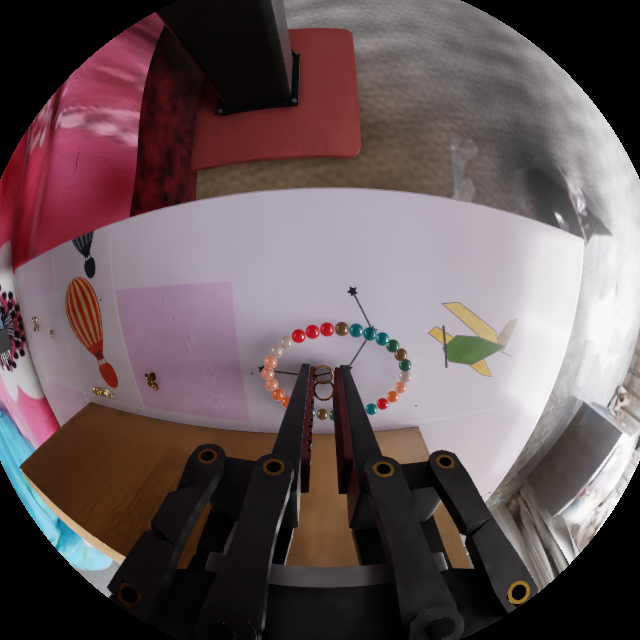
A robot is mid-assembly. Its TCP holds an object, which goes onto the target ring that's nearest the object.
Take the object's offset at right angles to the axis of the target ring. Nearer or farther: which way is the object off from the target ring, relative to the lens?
Farther

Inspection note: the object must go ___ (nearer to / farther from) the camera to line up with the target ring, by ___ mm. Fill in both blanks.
Nearer to, 6.5 mm

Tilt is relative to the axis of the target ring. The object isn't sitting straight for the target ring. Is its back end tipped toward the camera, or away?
Toward

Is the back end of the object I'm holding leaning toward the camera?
Yes.

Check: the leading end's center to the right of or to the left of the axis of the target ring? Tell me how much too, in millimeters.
Left, 0.1 mm
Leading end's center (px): [323, 389]
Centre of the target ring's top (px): [323, 376]
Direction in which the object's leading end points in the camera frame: [-0.01, 0.10, 0.99]
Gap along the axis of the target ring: 4.9 mm
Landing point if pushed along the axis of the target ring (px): [323, 385]
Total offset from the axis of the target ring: 6.5 mm
